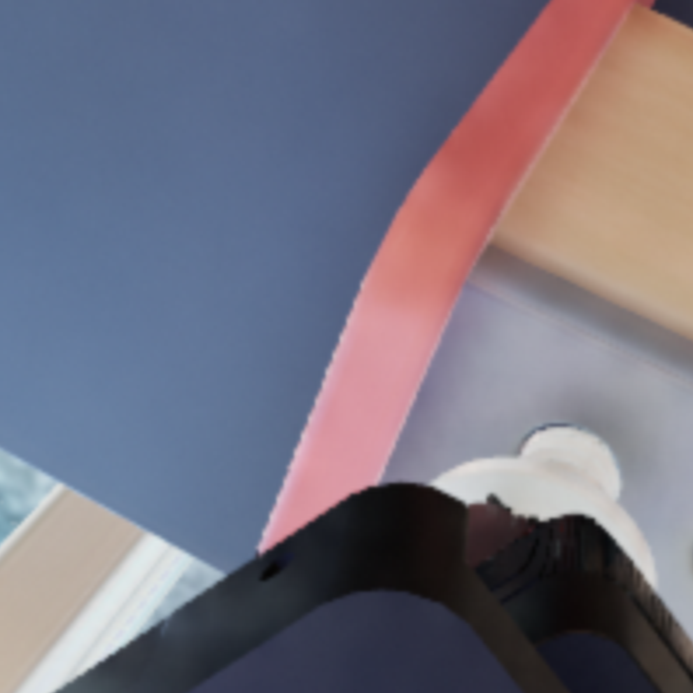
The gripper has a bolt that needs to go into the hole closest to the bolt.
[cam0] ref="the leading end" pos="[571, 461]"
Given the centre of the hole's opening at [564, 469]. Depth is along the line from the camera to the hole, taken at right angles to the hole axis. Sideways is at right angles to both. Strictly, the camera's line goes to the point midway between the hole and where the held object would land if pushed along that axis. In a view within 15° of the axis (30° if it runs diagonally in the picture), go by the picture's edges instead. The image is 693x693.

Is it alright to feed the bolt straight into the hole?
No. Shift the bolt 5 mm further from the camera. Then slide it straight in.
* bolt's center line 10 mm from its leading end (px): [552, 503]
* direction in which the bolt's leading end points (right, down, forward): [0.20, -0.39, 0.90]
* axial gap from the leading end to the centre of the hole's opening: 4 mm
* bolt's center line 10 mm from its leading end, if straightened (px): [553, 503]
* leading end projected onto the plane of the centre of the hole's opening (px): [576, 447]
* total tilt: 1.1°
